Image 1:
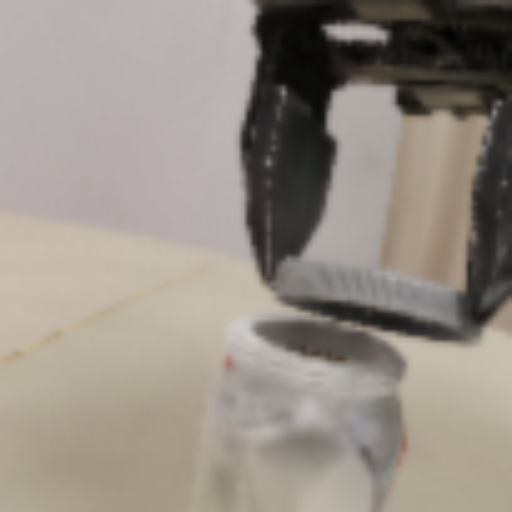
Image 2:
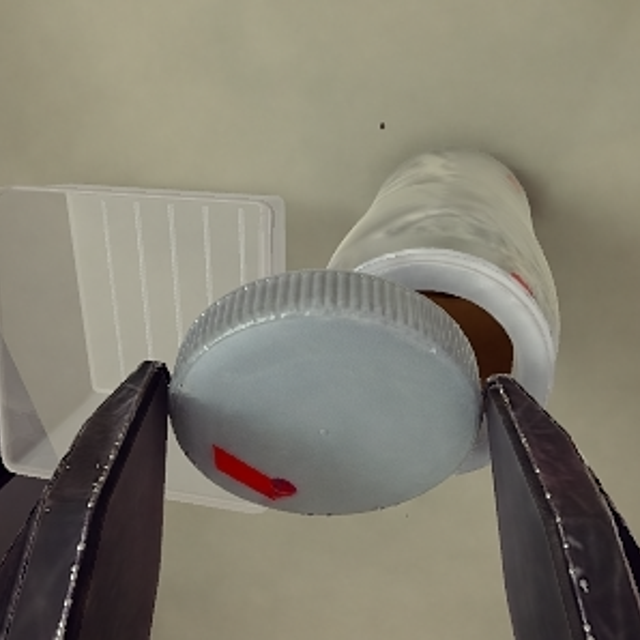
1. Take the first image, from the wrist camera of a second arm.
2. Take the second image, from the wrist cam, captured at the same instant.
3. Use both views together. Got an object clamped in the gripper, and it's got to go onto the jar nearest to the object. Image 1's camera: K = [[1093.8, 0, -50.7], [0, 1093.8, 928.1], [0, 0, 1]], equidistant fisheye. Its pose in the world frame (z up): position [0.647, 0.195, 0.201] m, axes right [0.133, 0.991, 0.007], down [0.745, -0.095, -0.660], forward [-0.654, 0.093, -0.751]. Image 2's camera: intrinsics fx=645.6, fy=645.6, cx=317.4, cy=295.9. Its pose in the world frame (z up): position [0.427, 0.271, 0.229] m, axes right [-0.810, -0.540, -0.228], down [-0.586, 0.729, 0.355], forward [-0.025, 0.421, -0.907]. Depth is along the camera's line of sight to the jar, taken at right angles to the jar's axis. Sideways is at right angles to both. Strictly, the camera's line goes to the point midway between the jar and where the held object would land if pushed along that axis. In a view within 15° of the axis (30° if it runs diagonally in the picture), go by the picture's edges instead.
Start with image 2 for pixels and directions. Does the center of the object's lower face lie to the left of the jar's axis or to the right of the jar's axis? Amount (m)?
left, 0.0157 m

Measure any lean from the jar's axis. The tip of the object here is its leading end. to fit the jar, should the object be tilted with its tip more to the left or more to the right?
right

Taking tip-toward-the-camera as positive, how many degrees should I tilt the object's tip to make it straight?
-15 degrees

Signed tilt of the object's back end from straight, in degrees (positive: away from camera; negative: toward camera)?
+15°
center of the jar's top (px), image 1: (319, 338)
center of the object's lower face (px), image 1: (377, 319)
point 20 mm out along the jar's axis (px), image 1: (331, 263)
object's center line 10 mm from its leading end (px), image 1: (383, 280)
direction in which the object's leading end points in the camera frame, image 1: [-0.11, 0.87, 0.49]
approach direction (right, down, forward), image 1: [-0.01, 0.66, 0.75]
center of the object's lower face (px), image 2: (325, 388)
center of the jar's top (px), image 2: (423, 377)
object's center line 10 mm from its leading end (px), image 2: (324, 434)
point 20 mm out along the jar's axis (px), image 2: (412, 438)
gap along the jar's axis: 0.0105 m
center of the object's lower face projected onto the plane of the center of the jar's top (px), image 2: (338, 360)
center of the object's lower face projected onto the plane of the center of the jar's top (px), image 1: (369, 359)

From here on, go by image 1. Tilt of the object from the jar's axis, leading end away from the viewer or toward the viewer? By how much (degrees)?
toward, 20°

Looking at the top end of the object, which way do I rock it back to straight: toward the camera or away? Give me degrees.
Toward the camera, 20°

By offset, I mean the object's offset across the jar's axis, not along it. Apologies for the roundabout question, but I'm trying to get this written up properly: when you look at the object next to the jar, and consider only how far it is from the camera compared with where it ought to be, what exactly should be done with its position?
Move it farther from the camera

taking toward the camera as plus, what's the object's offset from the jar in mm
+8.8 mm
